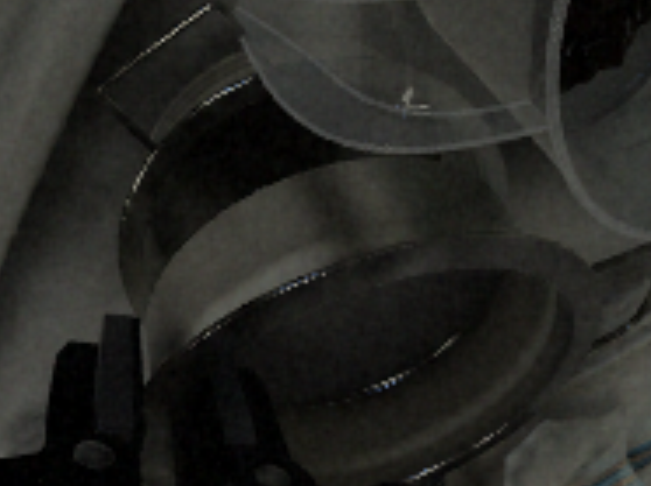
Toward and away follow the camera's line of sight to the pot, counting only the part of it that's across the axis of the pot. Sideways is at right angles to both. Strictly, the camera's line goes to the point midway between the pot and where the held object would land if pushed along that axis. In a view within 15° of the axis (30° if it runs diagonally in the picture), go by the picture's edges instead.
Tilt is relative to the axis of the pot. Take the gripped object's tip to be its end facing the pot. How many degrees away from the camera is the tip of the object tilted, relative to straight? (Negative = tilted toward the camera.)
-11°
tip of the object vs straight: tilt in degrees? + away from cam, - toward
-11°
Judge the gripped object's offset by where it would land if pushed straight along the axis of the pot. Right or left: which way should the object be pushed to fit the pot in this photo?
It should be pushed to the right.
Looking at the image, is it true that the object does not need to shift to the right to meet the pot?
No
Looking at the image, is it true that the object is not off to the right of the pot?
Yes
